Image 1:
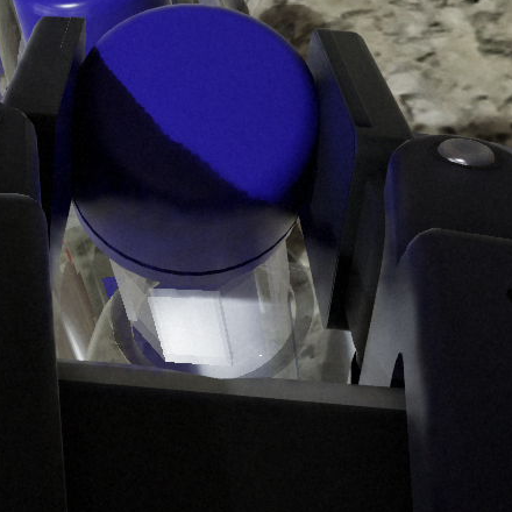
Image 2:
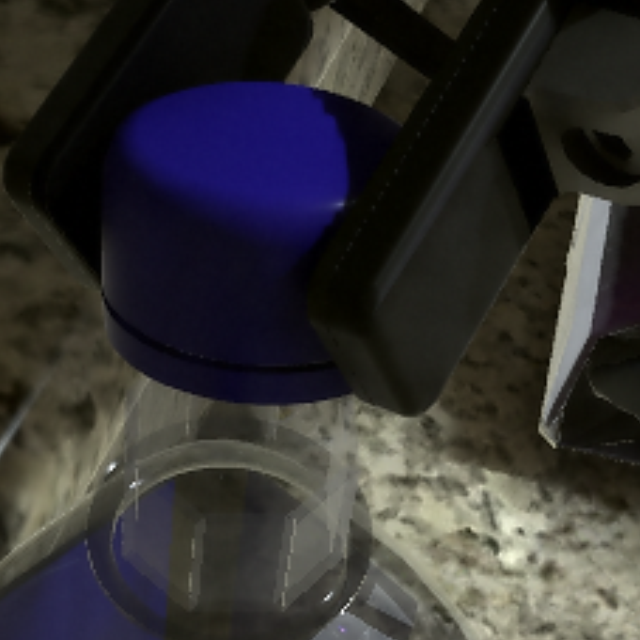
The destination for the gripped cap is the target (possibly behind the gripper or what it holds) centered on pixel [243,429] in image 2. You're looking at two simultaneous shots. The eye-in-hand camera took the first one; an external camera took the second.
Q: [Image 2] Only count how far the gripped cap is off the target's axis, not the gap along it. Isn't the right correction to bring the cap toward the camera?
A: Yes
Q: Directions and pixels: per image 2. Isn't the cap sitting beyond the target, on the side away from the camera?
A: Yes
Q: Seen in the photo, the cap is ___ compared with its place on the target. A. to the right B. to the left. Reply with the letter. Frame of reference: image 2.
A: A
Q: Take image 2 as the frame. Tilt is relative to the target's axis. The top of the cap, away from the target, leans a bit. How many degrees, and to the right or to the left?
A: 4° to the left
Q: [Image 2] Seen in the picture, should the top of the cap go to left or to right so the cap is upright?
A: right
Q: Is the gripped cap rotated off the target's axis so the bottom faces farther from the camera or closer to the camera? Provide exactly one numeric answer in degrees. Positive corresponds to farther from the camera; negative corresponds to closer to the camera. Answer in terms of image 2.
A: -18
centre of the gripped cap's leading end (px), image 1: (185, 178)
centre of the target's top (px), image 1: (194, 230)
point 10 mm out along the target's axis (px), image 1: (184, 183)
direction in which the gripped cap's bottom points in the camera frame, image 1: [0.01, 0.52, 0.85]
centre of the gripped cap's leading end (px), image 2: (263, 320)
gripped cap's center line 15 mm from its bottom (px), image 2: (268, 182)
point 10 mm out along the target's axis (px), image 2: (249, 367)
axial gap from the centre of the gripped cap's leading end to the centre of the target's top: 14.0 mm
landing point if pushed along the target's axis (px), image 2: (253, 409)
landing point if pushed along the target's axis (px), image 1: (199, 245)
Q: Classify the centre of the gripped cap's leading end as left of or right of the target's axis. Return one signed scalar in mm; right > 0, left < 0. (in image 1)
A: 0.3
